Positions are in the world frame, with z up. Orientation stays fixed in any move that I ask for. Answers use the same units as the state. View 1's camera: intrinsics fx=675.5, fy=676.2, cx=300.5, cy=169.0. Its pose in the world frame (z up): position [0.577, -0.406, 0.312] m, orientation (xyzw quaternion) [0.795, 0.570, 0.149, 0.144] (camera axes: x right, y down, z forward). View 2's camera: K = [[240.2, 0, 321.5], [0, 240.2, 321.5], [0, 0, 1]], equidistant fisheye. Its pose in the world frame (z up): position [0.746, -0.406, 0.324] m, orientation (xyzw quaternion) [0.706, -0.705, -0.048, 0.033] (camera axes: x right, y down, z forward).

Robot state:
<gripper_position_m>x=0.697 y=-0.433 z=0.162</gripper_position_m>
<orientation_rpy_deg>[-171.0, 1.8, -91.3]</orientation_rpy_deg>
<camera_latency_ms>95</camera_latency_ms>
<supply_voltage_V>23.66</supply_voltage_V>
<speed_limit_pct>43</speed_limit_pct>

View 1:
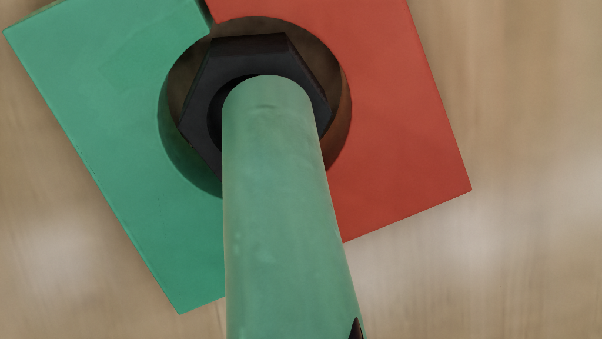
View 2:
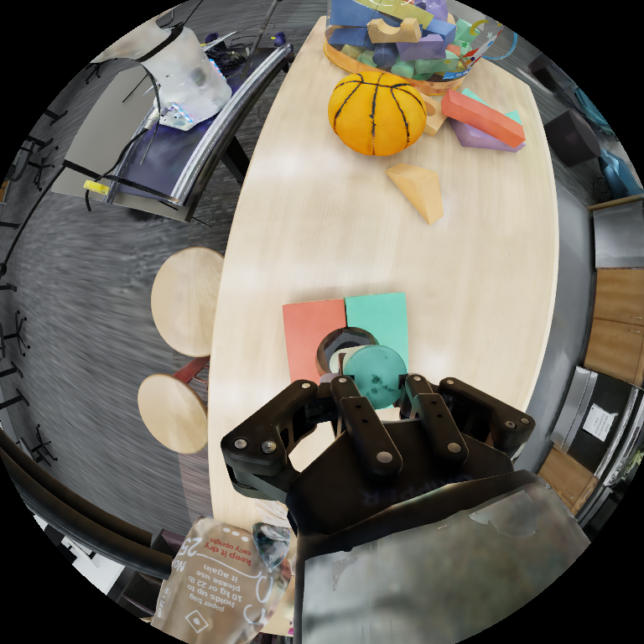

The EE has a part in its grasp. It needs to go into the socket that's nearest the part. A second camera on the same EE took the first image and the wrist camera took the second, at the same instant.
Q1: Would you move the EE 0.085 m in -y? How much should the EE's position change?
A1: x=0.000 y=-0.085 z=0.000
